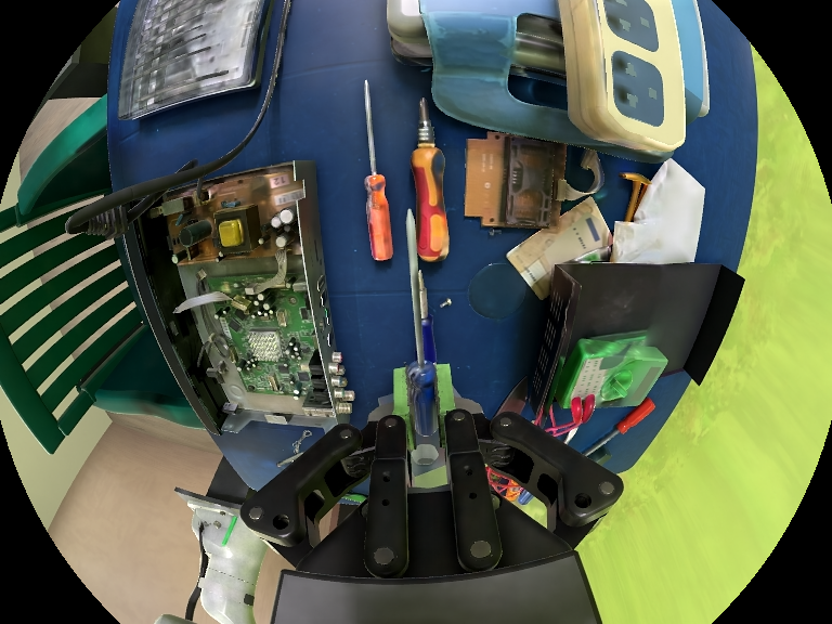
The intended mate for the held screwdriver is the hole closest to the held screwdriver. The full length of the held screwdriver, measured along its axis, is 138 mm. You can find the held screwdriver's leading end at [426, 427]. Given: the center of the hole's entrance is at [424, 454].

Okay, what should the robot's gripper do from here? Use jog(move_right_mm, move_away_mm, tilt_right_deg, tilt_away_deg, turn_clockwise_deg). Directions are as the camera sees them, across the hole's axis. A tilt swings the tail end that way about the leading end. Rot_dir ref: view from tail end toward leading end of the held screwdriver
jog(-2.0, 0.8, 1, 8, 0)

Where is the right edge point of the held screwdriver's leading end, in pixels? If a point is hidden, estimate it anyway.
[437, 427]

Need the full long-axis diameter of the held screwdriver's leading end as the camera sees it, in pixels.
22 px

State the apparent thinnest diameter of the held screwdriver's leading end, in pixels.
18 px

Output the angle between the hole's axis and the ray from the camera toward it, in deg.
33.7 degrees

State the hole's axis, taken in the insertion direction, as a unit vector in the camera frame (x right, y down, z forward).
[0.06, 0.87, 0.48]

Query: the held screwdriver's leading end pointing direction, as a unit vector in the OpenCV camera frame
[0.06, 0.80, 0.60]

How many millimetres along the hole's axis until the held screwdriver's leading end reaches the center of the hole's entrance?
32.3 mm

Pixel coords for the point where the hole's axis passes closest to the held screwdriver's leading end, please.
[423, 427]

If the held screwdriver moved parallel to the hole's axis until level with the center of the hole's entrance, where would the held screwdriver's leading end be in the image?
[427, 454]
